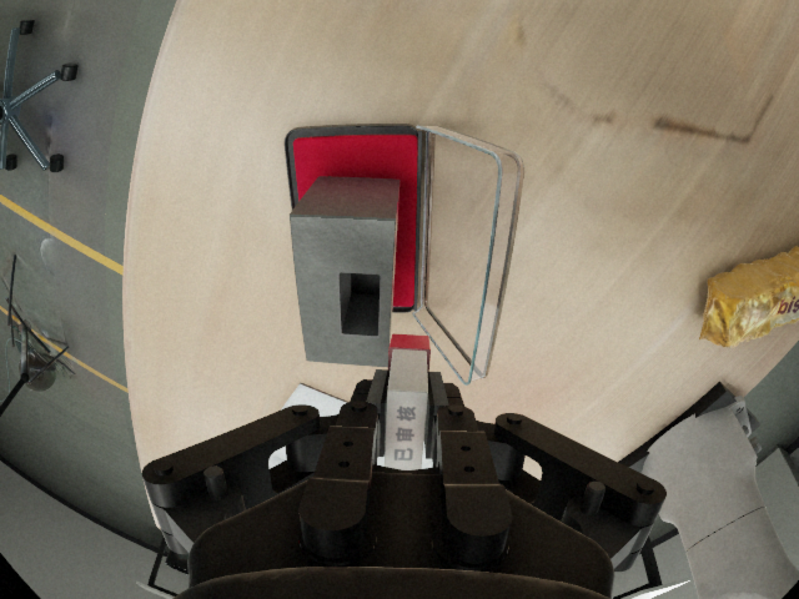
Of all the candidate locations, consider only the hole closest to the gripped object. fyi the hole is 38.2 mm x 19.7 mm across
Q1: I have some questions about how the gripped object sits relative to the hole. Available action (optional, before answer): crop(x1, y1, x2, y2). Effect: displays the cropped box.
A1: crop(250, 190, 600, 540)
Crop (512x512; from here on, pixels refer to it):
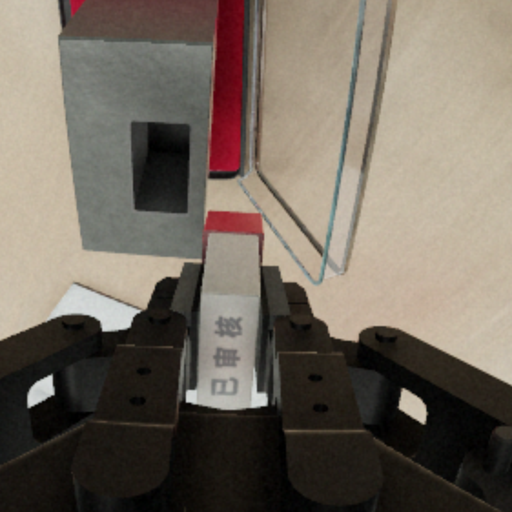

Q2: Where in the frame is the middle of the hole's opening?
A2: (160, 170)

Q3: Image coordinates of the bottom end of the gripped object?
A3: (231, 262)

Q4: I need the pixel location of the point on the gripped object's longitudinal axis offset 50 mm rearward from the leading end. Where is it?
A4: (228, 330)

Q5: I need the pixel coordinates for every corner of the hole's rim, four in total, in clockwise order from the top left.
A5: (130, 120), (190, 124), (187, 214), (134, 210)

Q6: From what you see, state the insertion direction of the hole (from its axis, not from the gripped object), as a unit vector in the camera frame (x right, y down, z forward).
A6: [0.03, -0.58, 0.82]

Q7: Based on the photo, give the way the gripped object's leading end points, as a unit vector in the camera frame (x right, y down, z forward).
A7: [0.04, -0.18, 0.98]

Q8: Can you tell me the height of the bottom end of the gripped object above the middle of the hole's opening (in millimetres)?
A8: 18 mm

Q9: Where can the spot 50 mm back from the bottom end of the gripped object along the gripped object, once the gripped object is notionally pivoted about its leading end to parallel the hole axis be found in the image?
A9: (228, 386)

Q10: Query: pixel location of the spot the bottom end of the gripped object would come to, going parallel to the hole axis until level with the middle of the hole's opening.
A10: (232, 227)

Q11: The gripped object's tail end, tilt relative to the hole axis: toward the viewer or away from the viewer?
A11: Toward

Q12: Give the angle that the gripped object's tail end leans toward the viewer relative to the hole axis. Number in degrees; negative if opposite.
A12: 25

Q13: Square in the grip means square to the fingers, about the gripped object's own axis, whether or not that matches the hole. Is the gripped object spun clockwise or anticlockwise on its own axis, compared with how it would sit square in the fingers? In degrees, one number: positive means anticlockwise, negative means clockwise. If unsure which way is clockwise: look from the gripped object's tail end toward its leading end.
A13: -1

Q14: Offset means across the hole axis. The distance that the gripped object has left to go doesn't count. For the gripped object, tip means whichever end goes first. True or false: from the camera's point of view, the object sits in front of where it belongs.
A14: False

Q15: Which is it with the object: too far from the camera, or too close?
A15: Too far from the camera, 23 mm.

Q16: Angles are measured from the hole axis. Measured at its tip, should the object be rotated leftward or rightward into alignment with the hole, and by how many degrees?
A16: Leftward, 3°

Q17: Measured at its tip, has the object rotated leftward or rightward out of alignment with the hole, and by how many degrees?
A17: Rightward, 3°

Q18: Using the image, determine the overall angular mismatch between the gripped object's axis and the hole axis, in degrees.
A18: 25°
